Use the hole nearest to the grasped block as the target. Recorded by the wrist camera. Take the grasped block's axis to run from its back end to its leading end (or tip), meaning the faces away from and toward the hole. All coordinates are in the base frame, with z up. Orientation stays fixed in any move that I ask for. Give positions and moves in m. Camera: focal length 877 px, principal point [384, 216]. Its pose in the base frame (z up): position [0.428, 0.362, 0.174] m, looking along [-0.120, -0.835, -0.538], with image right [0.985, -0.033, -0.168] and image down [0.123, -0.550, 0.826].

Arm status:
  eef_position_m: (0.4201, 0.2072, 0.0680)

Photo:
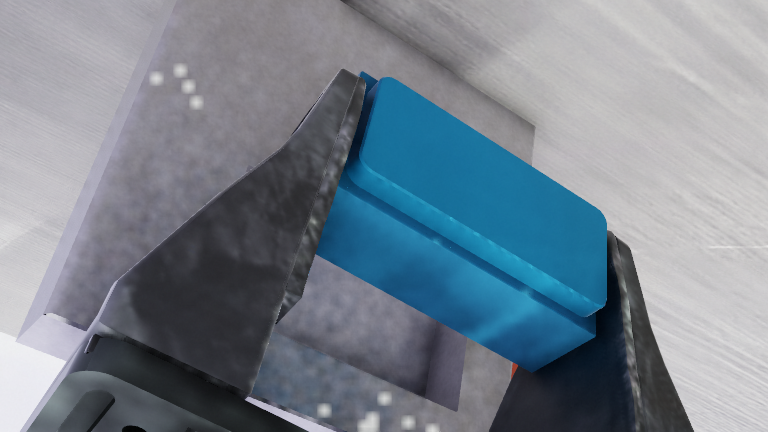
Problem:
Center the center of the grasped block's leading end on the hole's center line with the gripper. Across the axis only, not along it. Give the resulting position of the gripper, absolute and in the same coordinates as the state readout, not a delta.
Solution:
(0.4192, 0.2079, 0.0701)
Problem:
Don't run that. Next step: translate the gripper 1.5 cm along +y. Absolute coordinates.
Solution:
(0.4201, 0.2222, 0.0680)
